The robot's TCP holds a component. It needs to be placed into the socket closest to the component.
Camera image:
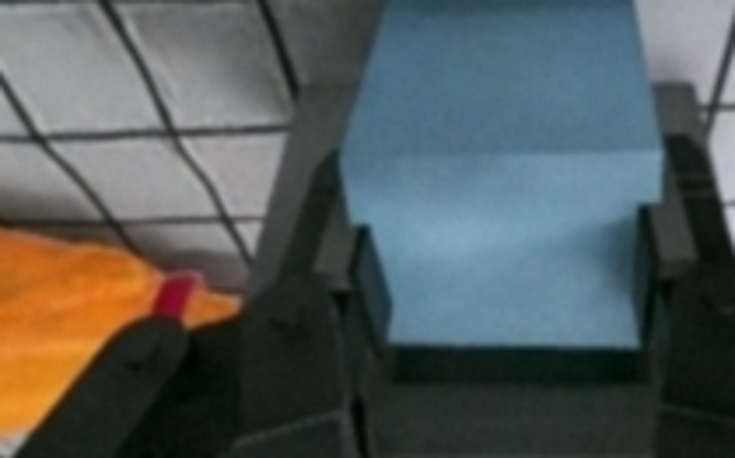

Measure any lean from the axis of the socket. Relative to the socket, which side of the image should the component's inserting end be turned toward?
Left

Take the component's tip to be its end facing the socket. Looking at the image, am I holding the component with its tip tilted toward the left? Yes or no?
No

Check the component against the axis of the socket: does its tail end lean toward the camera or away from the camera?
away

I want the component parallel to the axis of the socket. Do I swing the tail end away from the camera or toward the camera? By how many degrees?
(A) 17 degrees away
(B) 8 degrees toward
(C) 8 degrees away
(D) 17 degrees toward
B

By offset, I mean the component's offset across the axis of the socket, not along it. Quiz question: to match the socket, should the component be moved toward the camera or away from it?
Toward it

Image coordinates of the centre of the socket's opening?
(515,264)

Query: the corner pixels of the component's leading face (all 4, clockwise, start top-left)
(410,156), (625,155), (651,349), (373,344)

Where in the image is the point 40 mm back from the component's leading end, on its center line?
(506,88)

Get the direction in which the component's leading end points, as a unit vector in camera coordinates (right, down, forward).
[0.06, 0.76, 0.65]

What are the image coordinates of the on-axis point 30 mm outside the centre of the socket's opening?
(516,180)

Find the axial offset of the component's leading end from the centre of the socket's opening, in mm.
6.0 mm

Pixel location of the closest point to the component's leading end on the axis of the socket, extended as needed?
(515,249)

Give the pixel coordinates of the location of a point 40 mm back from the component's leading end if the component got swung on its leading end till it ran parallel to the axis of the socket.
(515,110)

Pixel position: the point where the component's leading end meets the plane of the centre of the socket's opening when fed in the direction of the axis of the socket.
(513,253)
